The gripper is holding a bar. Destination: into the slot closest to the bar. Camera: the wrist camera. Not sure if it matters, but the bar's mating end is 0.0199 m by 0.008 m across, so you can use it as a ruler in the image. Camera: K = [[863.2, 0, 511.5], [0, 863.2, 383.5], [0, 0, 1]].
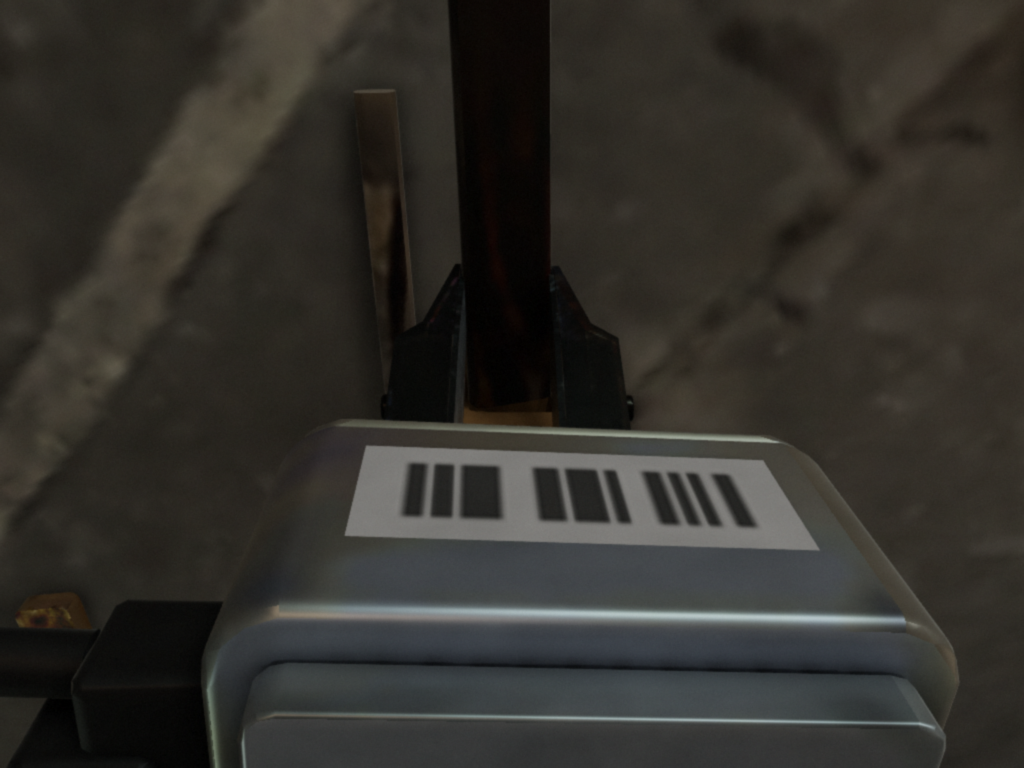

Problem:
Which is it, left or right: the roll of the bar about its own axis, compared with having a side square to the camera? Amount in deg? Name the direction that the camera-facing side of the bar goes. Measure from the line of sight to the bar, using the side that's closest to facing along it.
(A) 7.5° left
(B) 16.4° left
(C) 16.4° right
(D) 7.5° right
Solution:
C
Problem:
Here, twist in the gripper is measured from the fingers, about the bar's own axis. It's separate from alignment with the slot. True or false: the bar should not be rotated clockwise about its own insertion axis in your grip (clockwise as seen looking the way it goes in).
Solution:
False
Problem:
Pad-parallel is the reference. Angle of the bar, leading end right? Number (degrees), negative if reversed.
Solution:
1.0
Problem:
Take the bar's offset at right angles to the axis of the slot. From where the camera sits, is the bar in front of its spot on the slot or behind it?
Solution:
in front
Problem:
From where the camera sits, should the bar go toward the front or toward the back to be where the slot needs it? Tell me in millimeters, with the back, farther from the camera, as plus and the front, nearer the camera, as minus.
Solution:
+2.5 mm
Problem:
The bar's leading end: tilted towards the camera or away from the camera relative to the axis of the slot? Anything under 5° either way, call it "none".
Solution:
none
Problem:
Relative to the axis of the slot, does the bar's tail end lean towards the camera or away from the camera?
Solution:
Towards
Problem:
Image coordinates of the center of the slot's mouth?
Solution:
(515, 402)
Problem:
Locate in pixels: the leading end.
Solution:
(510, 396)
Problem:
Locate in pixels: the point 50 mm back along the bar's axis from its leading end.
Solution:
(505, 188)
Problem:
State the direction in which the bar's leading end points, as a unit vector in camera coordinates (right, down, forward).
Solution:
[0.02, 0.88, 0.47]
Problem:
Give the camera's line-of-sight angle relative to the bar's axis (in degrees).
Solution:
61.1°
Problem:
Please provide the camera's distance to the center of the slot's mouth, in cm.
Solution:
20.9 cm
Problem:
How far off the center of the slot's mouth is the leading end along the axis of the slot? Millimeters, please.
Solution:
2.7 mm
